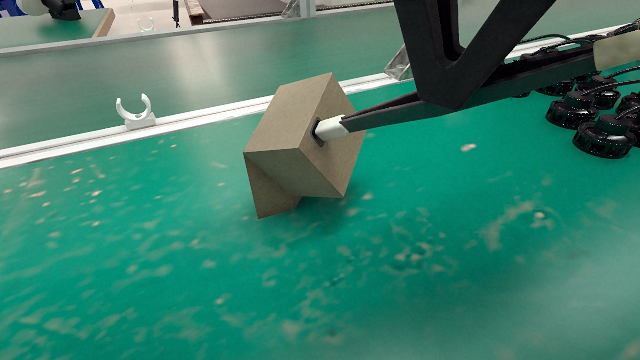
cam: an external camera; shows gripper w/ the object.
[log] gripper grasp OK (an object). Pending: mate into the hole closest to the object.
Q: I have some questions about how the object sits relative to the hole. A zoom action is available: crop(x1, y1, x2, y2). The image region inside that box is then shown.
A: crop(290, 80, 390, 180)
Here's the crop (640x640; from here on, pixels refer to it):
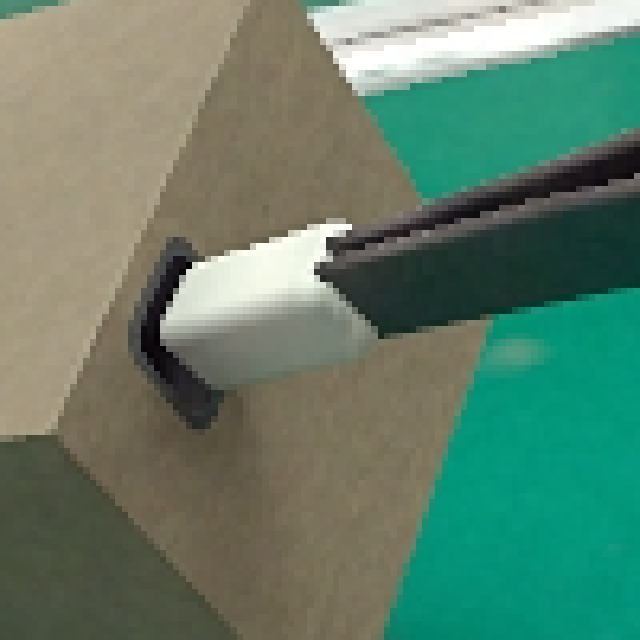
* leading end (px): [199, 331]
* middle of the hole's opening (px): [189, 334]
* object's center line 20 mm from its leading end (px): [371, 284]
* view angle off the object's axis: 42°
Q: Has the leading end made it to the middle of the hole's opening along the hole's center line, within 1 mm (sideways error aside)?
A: yes
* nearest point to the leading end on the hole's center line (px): [198, 333]
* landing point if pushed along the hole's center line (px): [190, 332]
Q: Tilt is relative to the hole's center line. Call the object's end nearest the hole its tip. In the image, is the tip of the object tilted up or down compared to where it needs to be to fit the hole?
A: down
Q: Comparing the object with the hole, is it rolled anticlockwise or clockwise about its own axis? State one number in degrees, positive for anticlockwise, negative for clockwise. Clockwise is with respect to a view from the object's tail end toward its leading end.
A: 1
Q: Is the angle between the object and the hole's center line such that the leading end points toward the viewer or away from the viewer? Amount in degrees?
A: 11° away
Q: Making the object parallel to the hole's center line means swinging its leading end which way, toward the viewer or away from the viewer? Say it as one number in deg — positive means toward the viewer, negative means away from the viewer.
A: 11
